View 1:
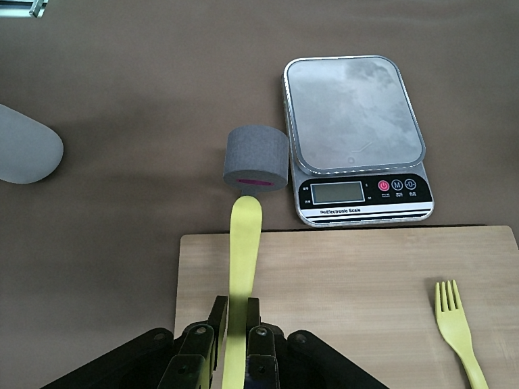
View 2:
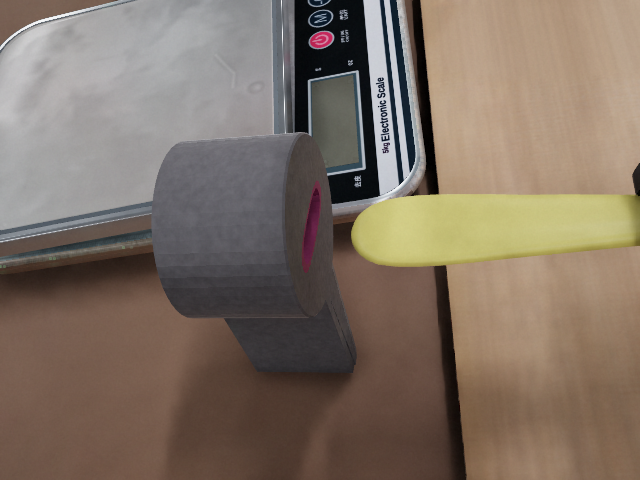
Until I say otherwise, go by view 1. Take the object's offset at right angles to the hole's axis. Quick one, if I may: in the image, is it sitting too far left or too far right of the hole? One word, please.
left
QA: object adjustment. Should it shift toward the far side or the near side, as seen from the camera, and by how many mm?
Far side, 1.7 mm
